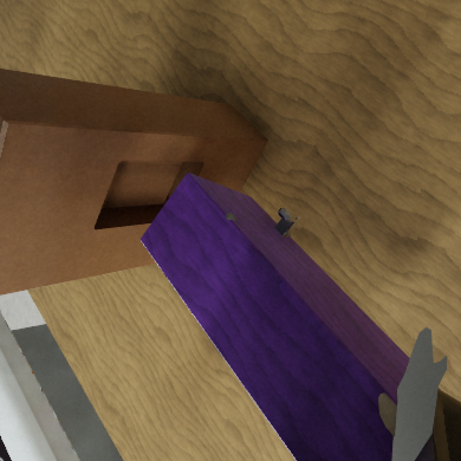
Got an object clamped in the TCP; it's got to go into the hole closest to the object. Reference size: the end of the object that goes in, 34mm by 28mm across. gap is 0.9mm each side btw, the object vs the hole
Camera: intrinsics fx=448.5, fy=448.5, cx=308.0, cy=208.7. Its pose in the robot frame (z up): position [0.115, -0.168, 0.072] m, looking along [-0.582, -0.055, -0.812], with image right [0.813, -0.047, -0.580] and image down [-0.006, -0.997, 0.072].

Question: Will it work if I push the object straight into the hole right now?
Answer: Not yet. Tilt the object's tail end 6.4° away from the viewer, pivoting on its leading end. Roll it 16.5° anticlockwise, as seen from its tail end. Shift the object 7.7 mm to the left. Then guide it straight in.

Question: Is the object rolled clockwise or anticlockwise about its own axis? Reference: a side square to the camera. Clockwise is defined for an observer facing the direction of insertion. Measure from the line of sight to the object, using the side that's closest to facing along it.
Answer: anticlockwise

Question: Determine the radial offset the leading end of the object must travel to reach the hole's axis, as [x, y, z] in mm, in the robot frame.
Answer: [-3.9, -4.6, 4.9]

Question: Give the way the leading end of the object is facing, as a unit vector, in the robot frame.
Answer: [-0.80, 0.59, -0.09]

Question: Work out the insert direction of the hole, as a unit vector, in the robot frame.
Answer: [-0.76, 0.65, 0.00]

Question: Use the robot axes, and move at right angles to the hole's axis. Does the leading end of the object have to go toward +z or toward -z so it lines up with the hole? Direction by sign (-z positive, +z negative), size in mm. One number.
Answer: -4.9
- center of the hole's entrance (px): [151, 194]
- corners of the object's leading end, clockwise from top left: [186, 170], [250, 195], [208, 252], [137, 239]
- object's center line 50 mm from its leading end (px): [284, 316]
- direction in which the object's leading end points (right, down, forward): [-0.63, -0.59, 0.51]

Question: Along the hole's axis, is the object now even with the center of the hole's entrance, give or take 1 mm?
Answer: no
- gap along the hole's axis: 19.9 mm
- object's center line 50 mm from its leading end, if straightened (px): [288, 321]
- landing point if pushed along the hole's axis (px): [169, 181]
